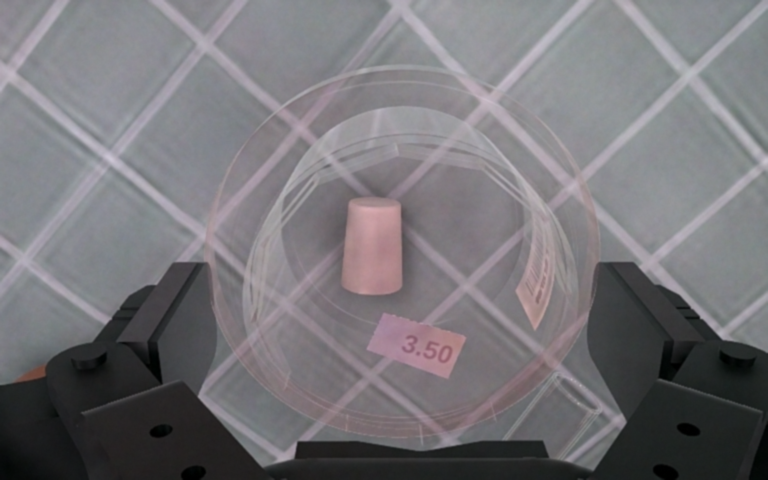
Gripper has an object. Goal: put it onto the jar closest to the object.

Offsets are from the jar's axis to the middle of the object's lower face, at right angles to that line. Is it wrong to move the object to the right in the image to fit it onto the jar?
No
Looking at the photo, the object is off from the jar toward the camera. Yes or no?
Yes
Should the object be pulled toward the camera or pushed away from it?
pushed
